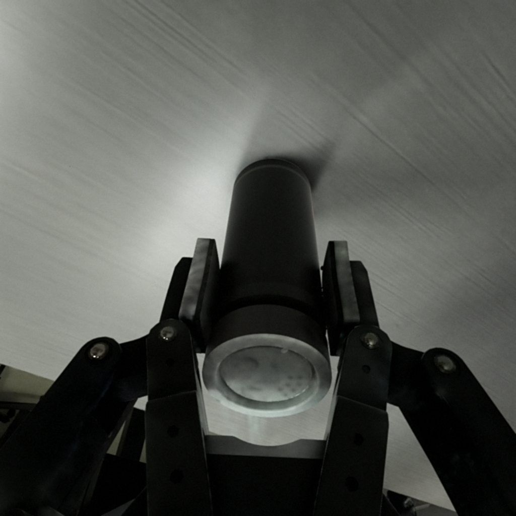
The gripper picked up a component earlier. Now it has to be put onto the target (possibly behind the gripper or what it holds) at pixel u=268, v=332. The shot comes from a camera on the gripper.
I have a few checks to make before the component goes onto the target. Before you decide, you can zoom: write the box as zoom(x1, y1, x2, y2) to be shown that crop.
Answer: zoom(200, 250, 390, 440)
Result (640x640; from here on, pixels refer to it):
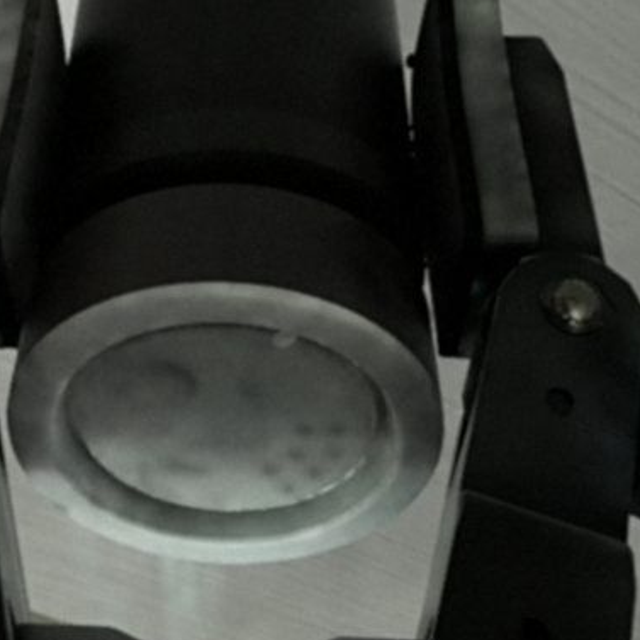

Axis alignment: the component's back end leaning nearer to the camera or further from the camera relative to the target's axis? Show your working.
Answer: If it were straight, the component would be seen about 56° from end-on
It's seen about 49° from end-on
Its back end leans 56 - 49 = 7° nearer to the camera, so its leading end points further from the camera
So: nearer

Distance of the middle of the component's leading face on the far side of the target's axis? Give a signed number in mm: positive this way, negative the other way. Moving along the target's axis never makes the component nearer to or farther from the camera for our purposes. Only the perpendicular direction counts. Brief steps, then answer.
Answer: Leading end at (227, 331), target at (230, 278)
Gap along the axis ≈ 6.4 mm
Pushed straight on, it lands at (228, 279)
Its miss has a component of 1.2 px further from the camera
Scale that way ≈ 5.75 px/mm
Offset = 1.2 / 5.75 = 0.2 mm
So: 0.2
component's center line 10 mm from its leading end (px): (224, 414)
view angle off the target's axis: 54°
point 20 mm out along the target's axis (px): (226, 456)
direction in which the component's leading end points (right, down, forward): [0.05, -0.58, 0.81]
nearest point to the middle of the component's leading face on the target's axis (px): (229, 330)
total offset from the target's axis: 0.3 mm
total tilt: 7°
